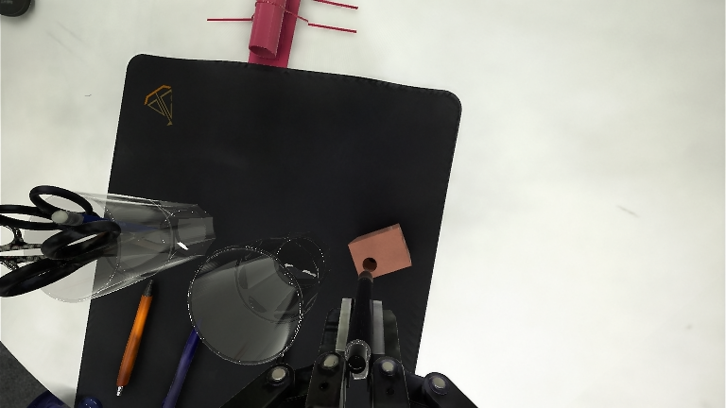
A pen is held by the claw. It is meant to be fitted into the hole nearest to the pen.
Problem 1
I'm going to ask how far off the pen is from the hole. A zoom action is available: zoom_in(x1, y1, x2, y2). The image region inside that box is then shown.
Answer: zoom_in(320, 220, 420, 320)
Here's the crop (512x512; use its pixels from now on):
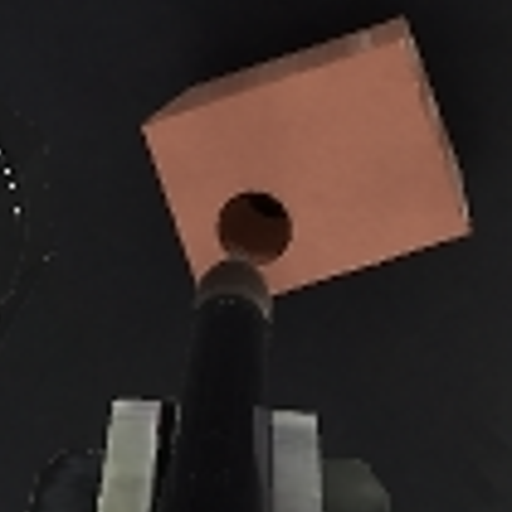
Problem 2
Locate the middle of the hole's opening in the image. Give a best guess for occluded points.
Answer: (254,228)
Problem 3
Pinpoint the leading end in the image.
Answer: (236,263)
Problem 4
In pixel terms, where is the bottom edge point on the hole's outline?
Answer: (254,266)
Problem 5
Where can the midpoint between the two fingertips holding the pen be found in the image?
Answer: (214,478)
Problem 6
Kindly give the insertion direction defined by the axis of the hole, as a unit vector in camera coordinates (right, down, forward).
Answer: [0.13, 0.00, 0.99]
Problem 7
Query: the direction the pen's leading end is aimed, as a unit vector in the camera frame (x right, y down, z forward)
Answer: [0.04, -0.02, 1.00]
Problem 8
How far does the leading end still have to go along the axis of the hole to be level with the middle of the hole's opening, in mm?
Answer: Can't tell exactly from nearly end-on: about 0 to 25 mm. A side view would help.
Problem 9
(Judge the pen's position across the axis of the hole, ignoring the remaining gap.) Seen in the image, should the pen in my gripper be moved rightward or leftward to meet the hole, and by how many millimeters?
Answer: Rightward, 2.0 mm
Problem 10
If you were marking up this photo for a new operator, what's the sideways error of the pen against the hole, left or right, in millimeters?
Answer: Left, 2.0 mm
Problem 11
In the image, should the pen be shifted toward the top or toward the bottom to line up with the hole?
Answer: Toward the top
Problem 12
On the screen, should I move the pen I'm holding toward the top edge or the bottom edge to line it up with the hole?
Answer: top
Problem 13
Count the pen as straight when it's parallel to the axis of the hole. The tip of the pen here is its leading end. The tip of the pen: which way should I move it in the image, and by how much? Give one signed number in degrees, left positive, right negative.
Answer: -5°
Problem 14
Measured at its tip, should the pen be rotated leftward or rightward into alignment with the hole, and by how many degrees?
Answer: Rightward, 5°
